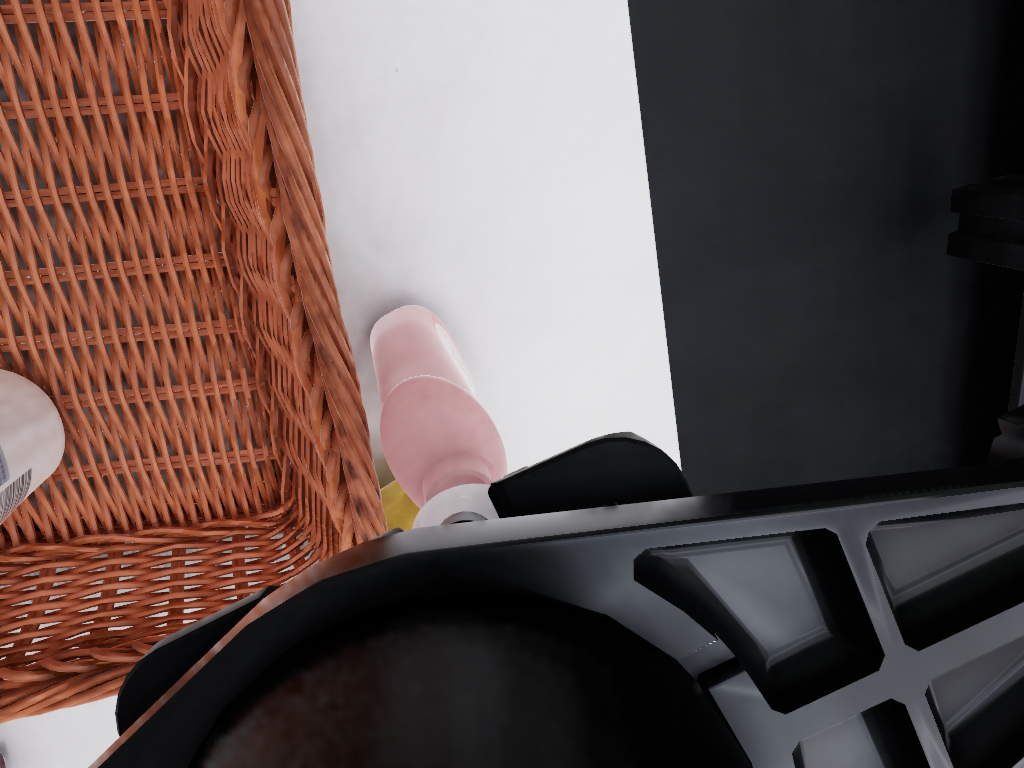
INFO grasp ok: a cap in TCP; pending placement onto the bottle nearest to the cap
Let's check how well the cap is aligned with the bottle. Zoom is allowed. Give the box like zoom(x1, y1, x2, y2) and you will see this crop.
zoom(390, 440, 550, 600)
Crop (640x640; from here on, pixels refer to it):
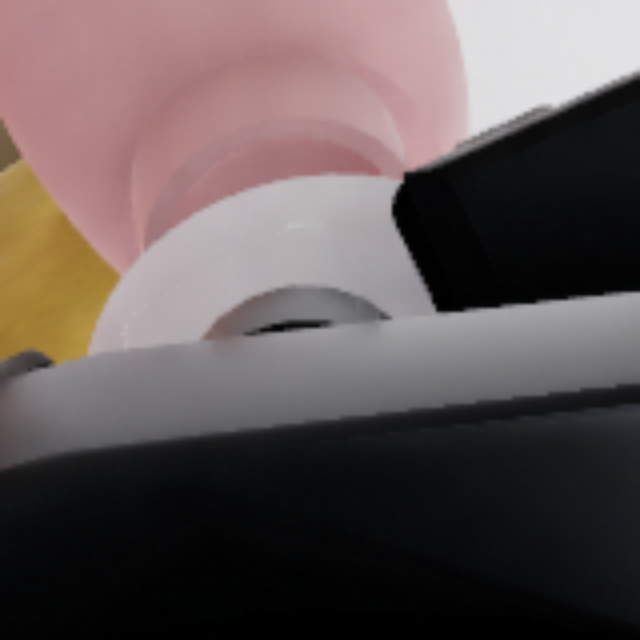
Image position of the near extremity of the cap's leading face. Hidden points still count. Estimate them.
(268, 175)
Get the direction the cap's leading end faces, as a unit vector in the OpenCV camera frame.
[-0.17, -0.43, 0.88]
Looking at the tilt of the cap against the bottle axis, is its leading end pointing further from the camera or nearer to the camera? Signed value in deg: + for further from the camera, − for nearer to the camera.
-4.1
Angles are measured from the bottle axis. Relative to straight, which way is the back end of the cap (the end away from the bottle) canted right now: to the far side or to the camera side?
Far side
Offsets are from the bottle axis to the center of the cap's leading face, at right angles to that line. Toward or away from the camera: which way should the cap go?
Away from the camera
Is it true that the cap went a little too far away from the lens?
No
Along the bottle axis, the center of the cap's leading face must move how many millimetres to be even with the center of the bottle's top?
14.6 mm
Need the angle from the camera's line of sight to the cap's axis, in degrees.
39.4
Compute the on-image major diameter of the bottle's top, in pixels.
291
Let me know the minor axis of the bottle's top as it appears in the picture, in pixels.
243
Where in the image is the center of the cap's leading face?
(319, 359)
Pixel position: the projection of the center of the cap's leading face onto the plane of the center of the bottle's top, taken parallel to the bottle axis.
(285, 235)
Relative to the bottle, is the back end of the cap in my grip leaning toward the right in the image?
No
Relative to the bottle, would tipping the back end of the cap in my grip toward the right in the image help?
Yes
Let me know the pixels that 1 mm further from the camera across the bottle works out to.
12.9
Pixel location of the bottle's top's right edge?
(425, 202)
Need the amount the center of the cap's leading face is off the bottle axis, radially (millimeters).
0.6
